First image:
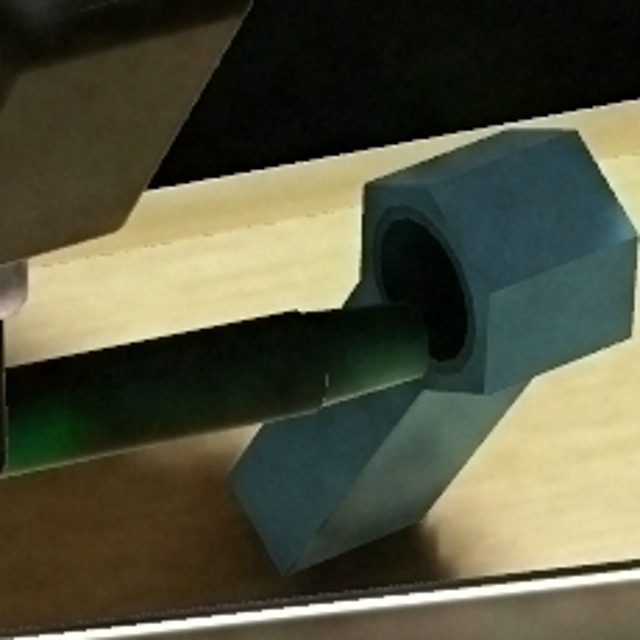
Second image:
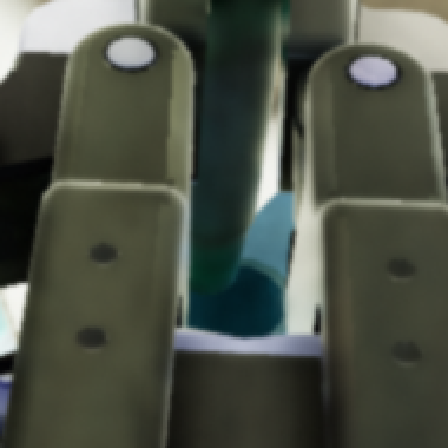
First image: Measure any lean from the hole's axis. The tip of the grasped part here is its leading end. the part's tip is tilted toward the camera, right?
yes

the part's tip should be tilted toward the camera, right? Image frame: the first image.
no

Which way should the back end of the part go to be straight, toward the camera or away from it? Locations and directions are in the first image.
Toward the camera, by 4°.

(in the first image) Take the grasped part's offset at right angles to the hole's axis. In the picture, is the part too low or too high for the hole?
It's too low in the picture.

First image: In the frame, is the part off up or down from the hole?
down

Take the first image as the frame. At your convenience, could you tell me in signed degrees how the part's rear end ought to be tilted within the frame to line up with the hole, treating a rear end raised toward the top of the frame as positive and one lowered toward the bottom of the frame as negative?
-9°

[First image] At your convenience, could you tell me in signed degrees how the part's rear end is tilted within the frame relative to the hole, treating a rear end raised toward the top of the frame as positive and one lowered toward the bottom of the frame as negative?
+9°

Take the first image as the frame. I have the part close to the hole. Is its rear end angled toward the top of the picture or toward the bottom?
Top
